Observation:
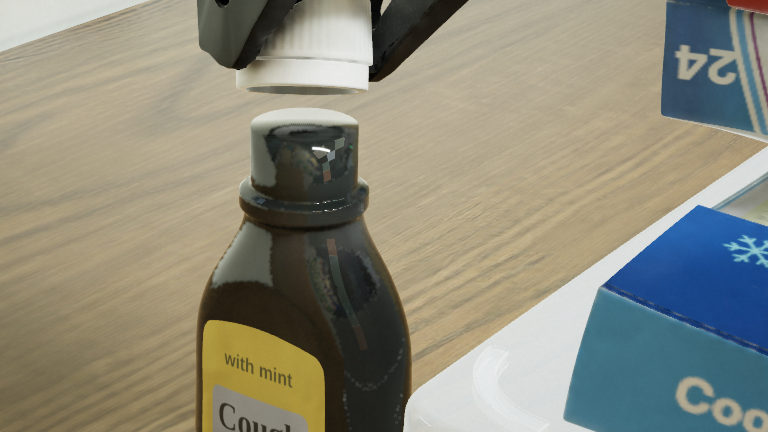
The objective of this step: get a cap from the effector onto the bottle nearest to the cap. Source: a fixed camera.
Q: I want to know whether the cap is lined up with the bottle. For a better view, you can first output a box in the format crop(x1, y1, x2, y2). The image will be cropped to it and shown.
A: crop(170, 0, 410, 240)
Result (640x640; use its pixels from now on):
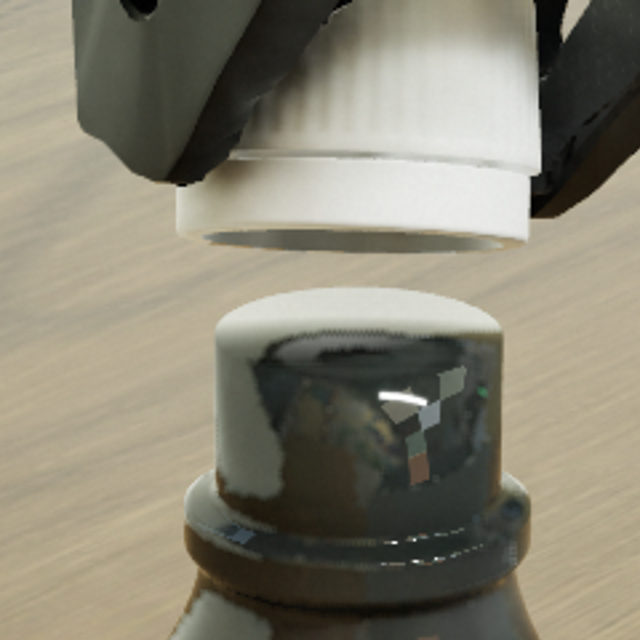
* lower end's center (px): (352, 241)
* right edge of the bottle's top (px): (505, 334)
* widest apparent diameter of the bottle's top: 288 px
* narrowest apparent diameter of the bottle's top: 96 px
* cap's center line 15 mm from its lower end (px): (356, 59)
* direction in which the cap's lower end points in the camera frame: [-0.03, 1.00, -0.02]
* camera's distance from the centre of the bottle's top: 47.5 cm
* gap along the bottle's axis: 8.2 mm
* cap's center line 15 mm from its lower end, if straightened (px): (353, 66)
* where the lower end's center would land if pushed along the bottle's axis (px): (351, 336)

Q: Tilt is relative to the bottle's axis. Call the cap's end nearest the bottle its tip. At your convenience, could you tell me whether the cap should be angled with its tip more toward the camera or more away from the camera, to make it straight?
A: Away

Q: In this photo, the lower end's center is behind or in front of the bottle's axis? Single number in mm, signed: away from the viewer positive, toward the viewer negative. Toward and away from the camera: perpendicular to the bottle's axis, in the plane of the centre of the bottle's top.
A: -0.8
